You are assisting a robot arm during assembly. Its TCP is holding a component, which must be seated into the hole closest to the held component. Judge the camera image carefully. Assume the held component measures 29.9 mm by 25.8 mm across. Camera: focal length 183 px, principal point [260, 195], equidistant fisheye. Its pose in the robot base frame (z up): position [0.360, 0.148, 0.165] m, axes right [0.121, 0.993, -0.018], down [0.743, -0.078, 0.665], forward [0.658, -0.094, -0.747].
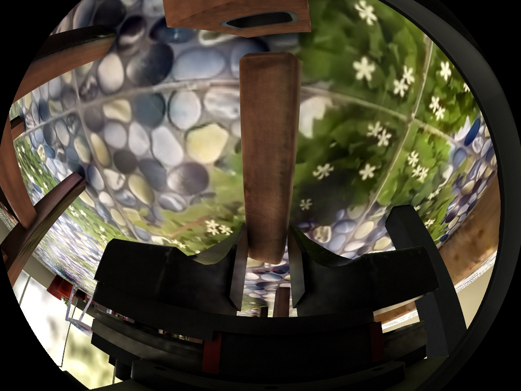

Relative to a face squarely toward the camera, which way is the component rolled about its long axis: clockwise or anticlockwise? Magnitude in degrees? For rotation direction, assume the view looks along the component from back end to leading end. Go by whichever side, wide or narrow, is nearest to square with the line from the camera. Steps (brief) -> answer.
Across its leading end, its midline runs from [247, 56] to [297, 55]
Square to the camera, that would run from [246, 55] to [297, 57]
So it's rolled about 15° anticlockwise
Answer: Anticlockwise, 15 deg

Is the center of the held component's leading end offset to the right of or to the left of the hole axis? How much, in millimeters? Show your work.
Leading end at [271, 55], hole at [260, 20]
Gap along the axis ≈ 20.6 mm
Pushed straight in, it lands at [267, 20]
Its miss has a component of 6.2 px to the right
Scale that way ≈ 2.0 px/mm
Offset = 6.2 / 2.0 = 3.1 mm
Answer: Right, 3.1 mm

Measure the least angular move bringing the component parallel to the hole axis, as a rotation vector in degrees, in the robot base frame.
[0, 9, 7]

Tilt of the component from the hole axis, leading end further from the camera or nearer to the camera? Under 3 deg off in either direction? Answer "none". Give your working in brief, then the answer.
If it were straight, the component would be seen about 88° from end-on
It's seen about 79° from end-on
Its back end leans 88 - 79 = 9° nearer to the camera, so its leading end points further from the camera
Answer: Further

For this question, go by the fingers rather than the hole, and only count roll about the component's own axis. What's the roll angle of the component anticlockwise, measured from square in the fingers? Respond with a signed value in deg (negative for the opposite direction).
17

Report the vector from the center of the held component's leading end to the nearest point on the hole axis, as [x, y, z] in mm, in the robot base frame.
[0.0, -3.2, 1.5]

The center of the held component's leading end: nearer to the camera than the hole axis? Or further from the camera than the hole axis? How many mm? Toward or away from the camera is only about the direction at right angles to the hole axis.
Hard to tell from this view: somewhere between 3.0 mm nearer and 9.0 mm further. I'd look again from closer, or from another side.

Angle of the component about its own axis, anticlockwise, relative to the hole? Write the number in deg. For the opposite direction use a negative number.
3

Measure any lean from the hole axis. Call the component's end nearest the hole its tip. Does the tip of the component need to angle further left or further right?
Further left

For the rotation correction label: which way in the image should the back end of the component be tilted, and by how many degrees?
Right, 7°

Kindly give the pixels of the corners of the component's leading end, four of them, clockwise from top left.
[238, 53], [293, 50], [300, 59], [255, 60]

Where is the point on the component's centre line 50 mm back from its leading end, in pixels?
[270, 142]

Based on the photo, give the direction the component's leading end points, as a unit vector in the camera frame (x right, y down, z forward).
[0.01, -0.84, -0.54]

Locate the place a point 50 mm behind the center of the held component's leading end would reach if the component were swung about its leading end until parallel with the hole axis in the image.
[279, 137]
